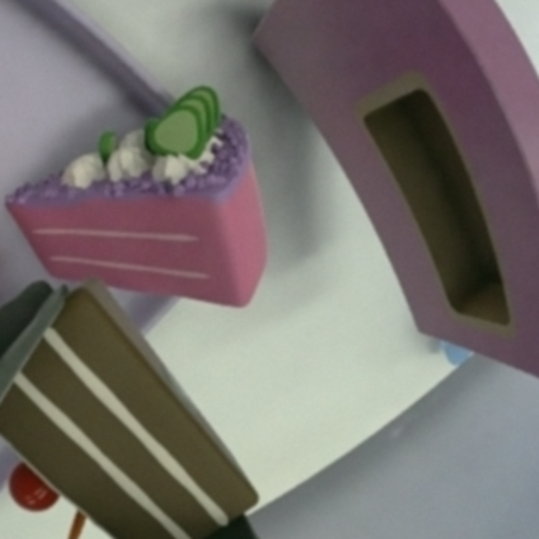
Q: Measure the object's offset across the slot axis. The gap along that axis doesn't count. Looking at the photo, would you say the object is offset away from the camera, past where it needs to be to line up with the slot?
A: Yes
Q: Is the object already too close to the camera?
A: No
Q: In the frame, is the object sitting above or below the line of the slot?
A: Above
